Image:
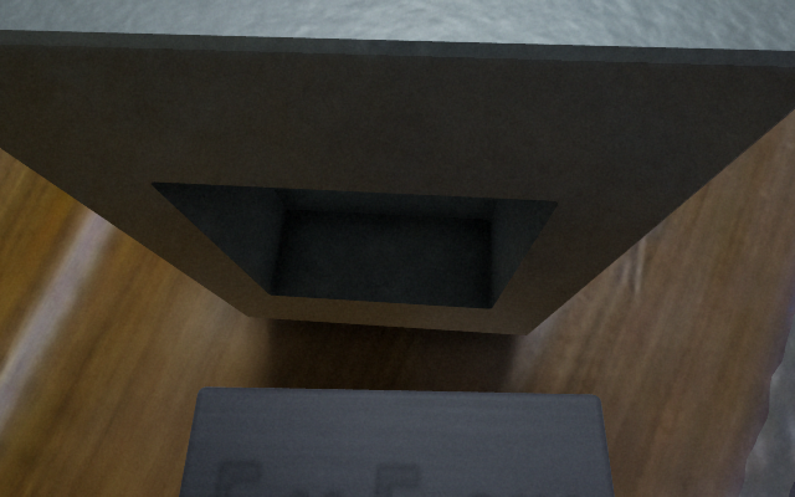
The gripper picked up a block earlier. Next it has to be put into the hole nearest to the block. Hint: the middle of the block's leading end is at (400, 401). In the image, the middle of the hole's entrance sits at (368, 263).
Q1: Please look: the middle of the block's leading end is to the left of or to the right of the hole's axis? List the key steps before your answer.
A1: Leading end at (400, 401), hole at (368, 263)
Gap along the axis ≈ 25.2 mm
Pushed straight in, it lands at (408, 273)
Its miss has a component of 41.4 px to the right
Scale that way ≈ 4.91 px/mm
Offset = 41.4 / 4.91 = 8.4 mm
Final answer: Right

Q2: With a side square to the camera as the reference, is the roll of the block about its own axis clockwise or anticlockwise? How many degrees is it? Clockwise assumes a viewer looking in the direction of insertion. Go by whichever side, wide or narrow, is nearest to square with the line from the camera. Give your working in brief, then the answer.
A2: Across its leading end, its midline runs from (258, 398) to (544, 404)
Square to the camera, that would run from (258, 398) to (543, 404)
So it's rolled about 1° anticlockwise
Final answer: Anticlockwise, 1°

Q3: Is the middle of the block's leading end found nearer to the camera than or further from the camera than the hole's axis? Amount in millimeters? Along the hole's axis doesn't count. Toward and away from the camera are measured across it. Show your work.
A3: Leading end at (400, 401), hole at (368, 263)
Gap along the axis ≈ 25.2 mm
Pushed straight in, it lands at (408, 273)
Its miss has a component of 7.1 px further from the camera
Scale that way ≈ 1.63 px/mm
Offset = 7.1 / 1.63 = 4.4 mm
Final answer: Further, 4.4 mm

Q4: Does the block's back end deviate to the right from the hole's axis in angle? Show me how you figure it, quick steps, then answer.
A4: Leading end at (400, 401)
10 mm back along its center line: (399, 460)
If it were straight, that would be at (396, 460)
The difference has a component of 3.0 px to the right
At about 5.59 px/mm, that's 3.0 / 5.59 = 0.5 mm
Its back end leans asin(0.5 / 10) = 3° that way, so its leading end points to the left
Final answer: Yes

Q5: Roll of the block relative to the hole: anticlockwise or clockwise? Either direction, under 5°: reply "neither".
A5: neither

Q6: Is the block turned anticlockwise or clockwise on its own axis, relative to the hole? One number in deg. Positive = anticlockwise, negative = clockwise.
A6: -1

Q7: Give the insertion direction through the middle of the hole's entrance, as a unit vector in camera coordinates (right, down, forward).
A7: [0.07, -0.92, 0.37]

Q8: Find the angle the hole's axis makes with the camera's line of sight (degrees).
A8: 70°
